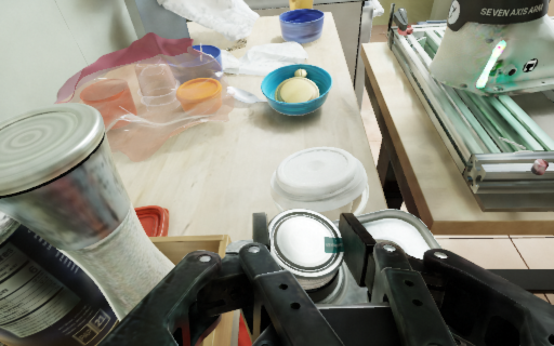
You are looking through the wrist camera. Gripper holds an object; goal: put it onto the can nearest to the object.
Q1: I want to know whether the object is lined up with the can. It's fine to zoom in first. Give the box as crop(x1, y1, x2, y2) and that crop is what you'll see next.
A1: crop(240, 170, 390, 320)
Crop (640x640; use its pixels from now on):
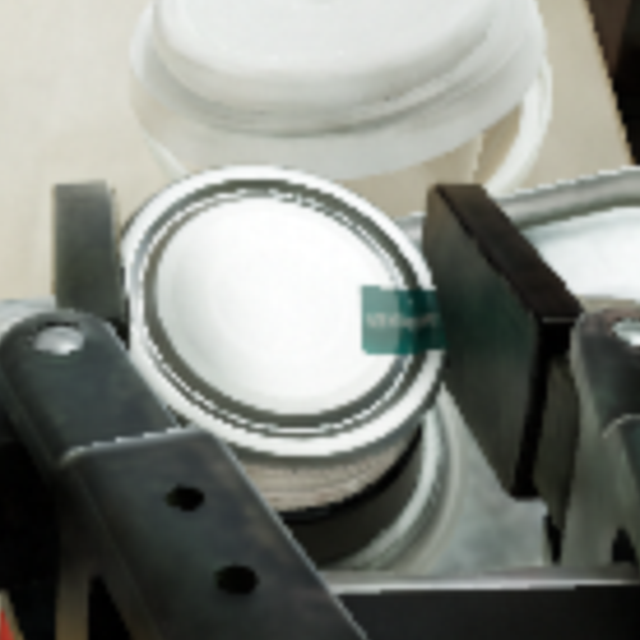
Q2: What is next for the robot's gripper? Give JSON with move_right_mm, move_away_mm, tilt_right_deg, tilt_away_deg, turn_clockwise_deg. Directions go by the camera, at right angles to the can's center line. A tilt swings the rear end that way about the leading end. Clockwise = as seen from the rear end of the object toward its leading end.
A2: {"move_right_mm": 2.9, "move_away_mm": 0.6, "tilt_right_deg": -12, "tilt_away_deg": 1, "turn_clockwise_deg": 0}
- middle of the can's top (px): (282, 388)
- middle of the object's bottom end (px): (258, 354)
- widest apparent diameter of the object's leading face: 339 px
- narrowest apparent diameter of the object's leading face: 284 px
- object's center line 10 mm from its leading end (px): (274, 311)
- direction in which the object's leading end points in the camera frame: [-0.14, 0.71, 0.69]
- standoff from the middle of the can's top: 9.5 mm
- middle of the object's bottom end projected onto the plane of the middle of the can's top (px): (260, 392)
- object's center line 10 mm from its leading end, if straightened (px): (256, 310)
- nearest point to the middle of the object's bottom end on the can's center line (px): (281, 350)
